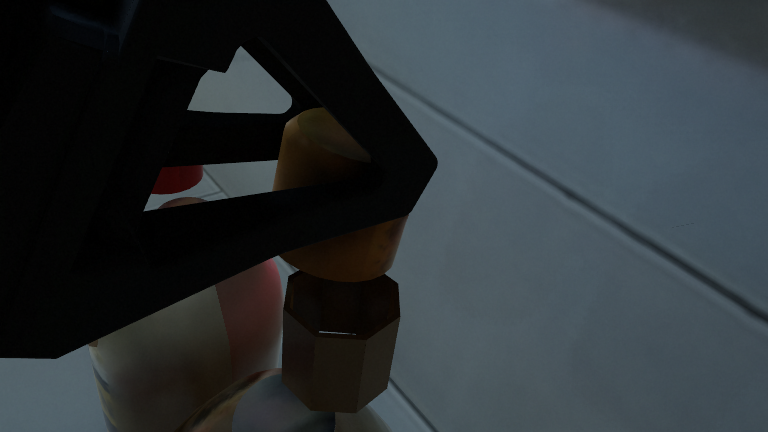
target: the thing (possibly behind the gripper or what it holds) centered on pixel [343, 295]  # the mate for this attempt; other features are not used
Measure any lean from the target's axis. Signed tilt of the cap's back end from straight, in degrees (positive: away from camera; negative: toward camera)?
+6.1°

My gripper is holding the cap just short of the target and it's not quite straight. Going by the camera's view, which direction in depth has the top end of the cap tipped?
Away from the camera

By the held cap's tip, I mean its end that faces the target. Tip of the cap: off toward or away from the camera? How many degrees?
Toward, 6.1°

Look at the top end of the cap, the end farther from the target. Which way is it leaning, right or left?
Right

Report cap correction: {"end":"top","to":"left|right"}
{"end":"top","to":"left"}

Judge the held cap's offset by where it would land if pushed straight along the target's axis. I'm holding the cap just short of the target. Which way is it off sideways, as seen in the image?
Left.

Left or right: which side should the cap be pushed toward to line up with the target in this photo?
right

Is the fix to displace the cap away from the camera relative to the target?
No
